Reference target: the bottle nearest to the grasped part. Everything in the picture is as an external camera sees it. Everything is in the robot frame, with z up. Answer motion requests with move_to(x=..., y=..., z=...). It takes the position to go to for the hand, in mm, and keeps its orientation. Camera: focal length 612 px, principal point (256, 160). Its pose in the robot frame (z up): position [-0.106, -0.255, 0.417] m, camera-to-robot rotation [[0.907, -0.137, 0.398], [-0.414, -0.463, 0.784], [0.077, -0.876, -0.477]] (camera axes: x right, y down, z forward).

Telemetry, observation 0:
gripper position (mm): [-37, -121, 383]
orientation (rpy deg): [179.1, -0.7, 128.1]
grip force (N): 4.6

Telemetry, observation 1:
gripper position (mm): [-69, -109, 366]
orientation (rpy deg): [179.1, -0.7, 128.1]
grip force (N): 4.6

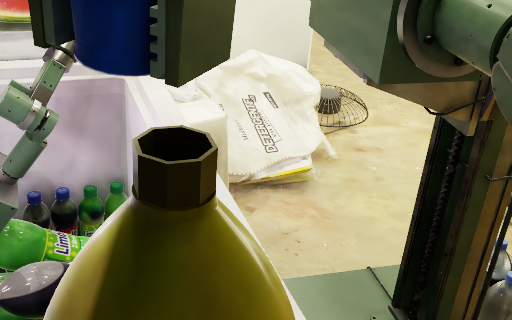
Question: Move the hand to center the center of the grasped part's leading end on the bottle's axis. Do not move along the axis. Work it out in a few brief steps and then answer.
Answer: Now at [-69, -109, 366]
Move by [12, 6, 0]
x: -69 + 12 = -57
y: -109 + 6 = -103
z: 366 + 0 = 366
Answer: move_to(x=-57, y=-103, z=366)
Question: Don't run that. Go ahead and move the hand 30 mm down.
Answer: move_to(x=-69, y=-109, z=336)
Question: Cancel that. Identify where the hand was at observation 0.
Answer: [-37, -121, 383]
